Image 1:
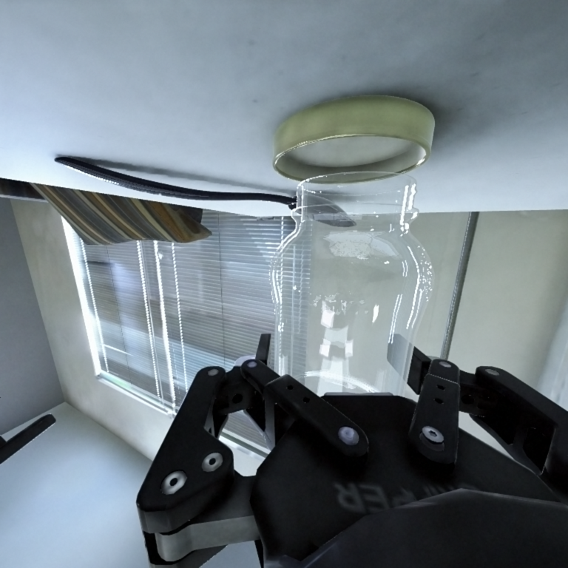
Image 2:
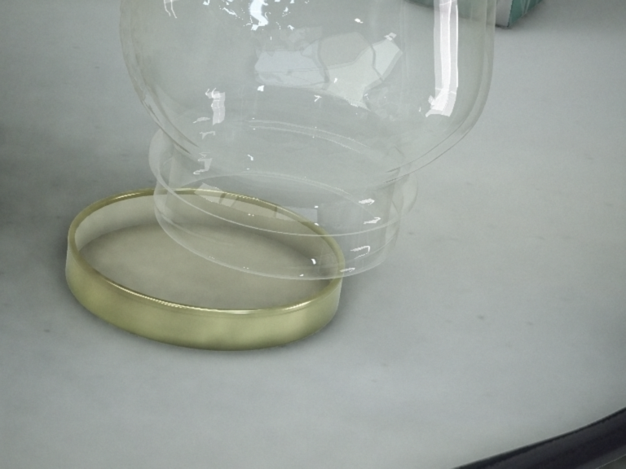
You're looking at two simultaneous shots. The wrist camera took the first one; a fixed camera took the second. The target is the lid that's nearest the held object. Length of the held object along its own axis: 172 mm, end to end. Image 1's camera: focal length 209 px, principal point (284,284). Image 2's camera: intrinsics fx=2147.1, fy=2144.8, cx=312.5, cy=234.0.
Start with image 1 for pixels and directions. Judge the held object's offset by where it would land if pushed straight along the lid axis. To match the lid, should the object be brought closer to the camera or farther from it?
Closer

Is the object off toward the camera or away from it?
away

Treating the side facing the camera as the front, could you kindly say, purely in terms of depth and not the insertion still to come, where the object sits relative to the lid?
Behind it

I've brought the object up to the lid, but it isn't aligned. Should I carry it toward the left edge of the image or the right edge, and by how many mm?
The left edge, 4.8 mm

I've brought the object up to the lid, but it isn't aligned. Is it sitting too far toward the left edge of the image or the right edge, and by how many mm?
The right edge, 4.8 mm

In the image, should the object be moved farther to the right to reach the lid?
No
